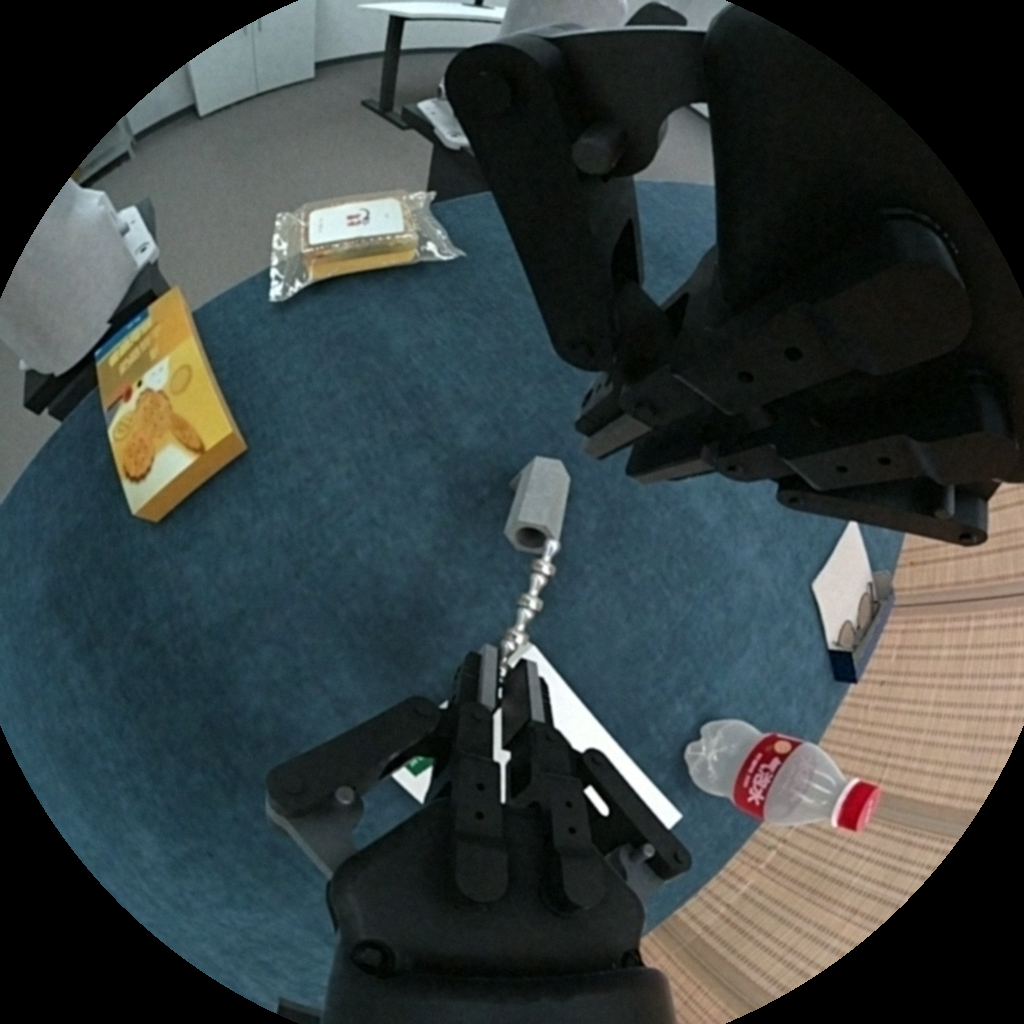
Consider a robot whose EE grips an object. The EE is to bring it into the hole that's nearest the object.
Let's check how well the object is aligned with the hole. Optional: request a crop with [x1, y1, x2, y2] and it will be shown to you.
[510, 510, 650, 650]
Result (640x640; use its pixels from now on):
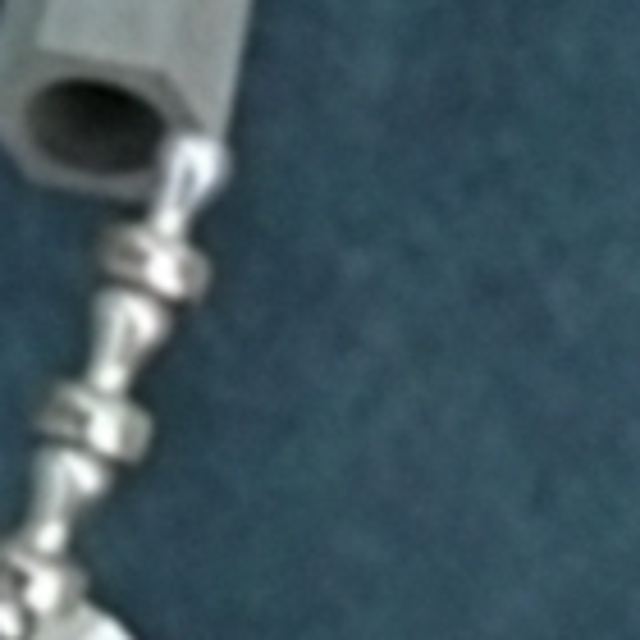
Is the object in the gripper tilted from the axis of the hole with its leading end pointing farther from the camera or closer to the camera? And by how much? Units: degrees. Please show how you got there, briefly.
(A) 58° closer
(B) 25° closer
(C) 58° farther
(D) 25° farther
If it were straight, the object would be seen about 52° from end-on
It's seen about 77° from end-on
Its back end leans 77 - 52 = 25° farther from the camera, so its leading end points closer to the camera
Final answer: B
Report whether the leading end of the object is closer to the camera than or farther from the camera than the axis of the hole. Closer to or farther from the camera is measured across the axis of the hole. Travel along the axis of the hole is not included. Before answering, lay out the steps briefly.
Leading end at (200,138), hole at (95,128)
Gap along the axis ≈ 2.4 mm
Pushed straight in, it lands at (204,119)
Its miss has a component of 32.3 px closer to the camera
Scale that way ≈ 6.22 px/mm
Offset = 32.3 / 6.22 = 5.2 mm
Final answer: Closer
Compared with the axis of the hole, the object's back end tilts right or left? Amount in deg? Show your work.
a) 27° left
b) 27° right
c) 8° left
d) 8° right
Leading end at (200,138)
30 mm back along its center line: (88,424)
If it were straight, that would be at (146,399)
The difference has a component of 48.5 px left
At about 10.91 px/mm, that's 48.5 / 10.91 = 4.4 mm
Its back end leans asin(4.4 / 30) = 8° that way, so its leading end points right
Final answer: c
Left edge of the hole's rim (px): (20,111)
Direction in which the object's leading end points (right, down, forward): [0.38, -0.89, 0.25]
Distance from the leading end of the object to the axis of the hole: 11.7 mm
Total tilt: 27°
